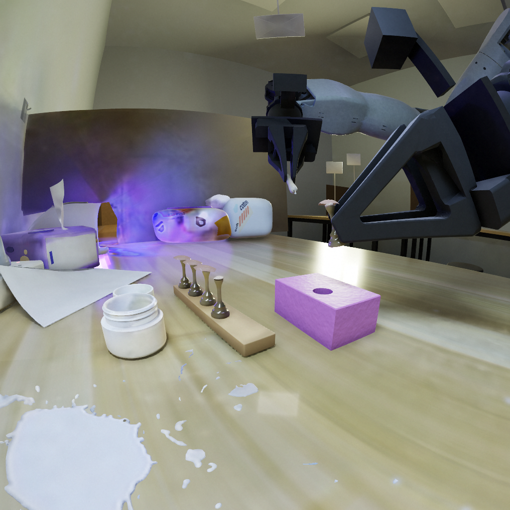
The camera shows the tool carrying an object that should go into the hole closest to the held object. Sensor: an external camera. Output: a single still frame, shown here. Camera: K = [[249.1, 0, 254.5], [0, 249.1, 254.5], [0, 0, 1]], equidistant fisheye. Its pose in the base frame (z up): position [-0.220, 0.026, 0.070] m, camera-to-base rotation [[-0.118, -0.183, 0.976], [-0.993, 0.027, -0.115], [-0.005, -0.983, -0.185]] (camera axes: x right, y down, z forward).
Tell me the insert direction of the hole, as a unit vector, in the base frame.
[0.00, 0.00, -1.00]
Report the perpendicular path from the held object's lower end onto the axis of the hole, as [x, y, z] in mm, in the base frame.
[-2.1, 8.8, 0.0]
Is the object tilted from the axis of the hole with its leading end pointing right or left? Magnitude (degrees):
13° right
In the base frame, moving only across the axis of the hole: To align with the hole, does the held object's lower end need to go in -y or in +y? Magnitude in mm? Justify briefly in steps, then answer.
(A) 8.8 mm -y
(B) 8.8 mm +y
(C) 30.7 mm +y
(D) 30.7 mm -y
Move right ≈ -7.1 mm, along [-0.42, -0.91, 0.00]
Move away from the camera ≈ -5.6 mm, along [0.91, -0.42, 0.00]
y: -7.1 × -0.91 + -5.6 × -0.42 = 8.8 mm
So: B
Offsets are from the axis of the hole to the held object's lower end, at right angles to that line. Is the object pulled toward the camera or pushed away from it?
pushed
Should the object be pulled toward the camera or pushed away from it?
pulled
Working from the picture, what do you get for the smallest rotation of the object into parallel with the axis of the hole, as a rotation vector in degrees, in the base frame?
[13, -3, 0]
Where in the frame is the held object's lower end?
(337, 245)
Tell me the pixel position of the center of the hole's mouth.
(322, 291)
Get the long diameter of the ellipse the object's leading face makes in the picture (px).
19
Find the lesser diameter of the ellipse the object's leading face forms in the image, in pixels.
4
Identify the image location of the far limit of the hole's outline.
(323, 288)
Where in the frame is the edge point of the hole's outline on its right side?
(332, 291)
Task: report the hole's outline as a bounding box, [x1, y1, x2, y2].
[312, 288, 332, 294]
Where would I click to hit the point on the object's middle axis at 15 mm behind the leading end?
(332, 219)
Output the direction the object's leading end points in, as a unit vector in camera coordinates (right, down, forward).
[0.23, 0.96, 0.15]
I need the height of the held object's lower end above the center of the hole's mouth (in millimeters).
26.2
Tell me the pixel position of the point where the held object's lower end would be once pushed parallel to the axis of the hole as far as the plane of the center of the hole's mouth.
(334, 289)
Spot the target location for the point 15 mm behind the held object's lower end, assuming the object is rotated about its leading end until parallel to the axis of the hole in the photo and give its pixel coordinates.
(338, 218)
